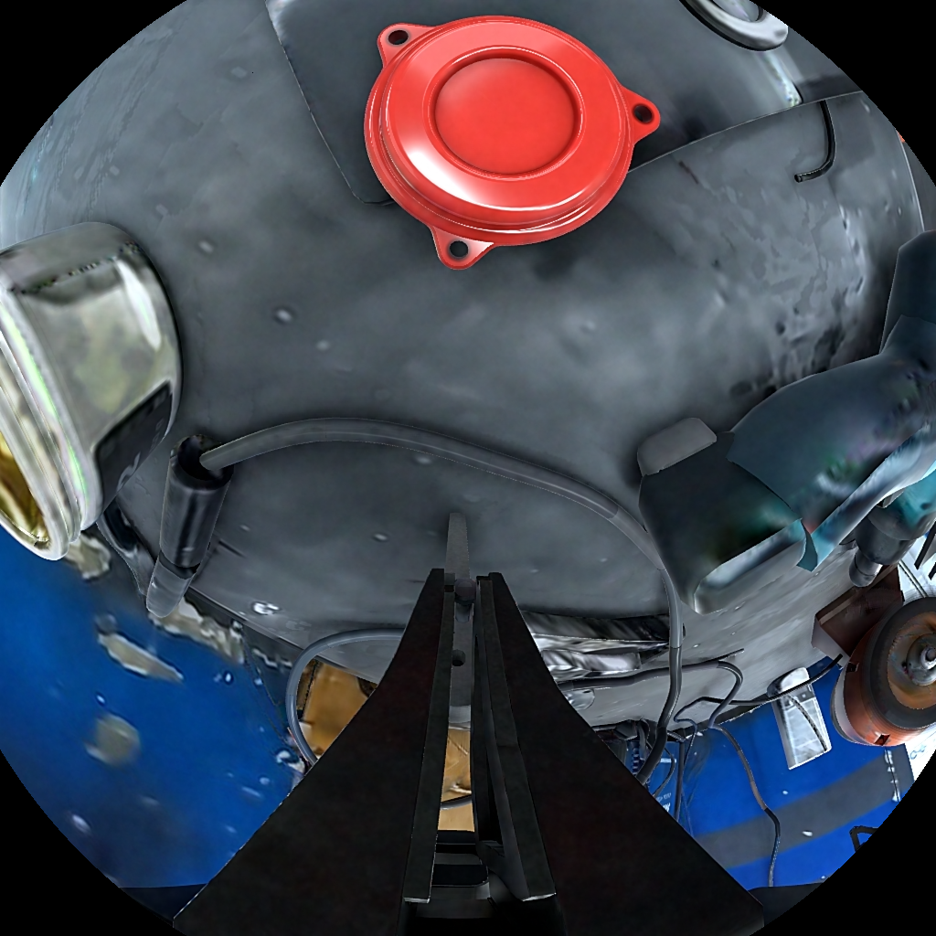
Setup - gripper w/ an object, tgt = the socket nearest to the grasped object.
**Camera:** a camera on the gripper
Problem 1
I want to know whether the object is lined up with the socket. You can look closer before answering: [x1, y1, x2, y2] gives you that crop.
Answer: [390, 570, 510, 690]
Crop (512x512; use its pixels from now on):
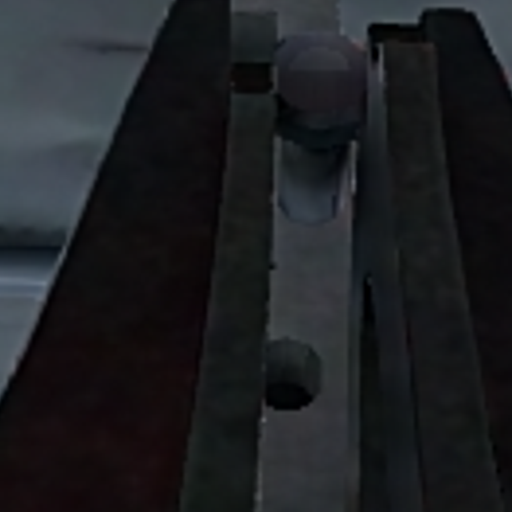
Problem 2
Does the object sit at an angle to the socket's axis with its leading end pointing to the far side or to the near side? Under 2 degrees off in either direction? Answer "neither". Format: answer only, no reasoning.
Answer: near side
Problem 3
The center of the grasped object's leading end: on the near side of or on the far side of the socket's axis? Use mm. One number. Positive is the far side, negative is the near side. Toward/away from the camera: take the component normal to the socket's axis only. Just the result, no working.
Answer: 0
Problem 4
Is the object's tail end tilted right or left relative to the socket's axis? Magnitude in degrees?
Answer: 0.7 degrees left
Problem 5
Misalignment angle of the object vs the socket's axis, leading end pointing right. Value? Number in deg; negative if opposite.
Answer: 0.7
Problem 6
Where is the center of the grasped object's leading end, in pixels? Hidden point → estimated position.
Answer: (310, 202)
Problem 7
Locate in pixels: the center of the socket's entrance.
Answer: (285, 374)
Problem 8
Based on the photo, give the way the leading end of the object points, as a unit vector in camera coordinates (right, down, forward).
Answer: [-0.04, 0.82, 0.57]
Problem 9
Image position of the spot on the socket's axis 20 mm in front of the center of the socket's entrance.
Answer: (294, 250)
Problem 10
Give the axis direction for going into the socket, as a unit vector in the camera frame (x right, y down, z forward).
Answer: [-0.05, 0.79, 0.62]
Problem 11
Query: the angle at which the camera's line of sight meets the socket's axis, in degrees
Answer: 23.0
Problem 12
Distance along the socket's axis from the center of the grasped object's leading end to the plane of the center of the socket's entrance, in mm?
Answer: 26 mm
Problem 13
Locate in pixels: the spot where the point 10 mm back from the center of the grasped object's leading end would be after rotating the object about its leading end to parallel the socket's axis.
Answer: (318, 112)
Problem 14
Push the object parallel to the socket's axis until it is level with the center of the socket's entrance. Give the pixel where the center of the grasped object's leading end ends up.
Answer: (295, 372)
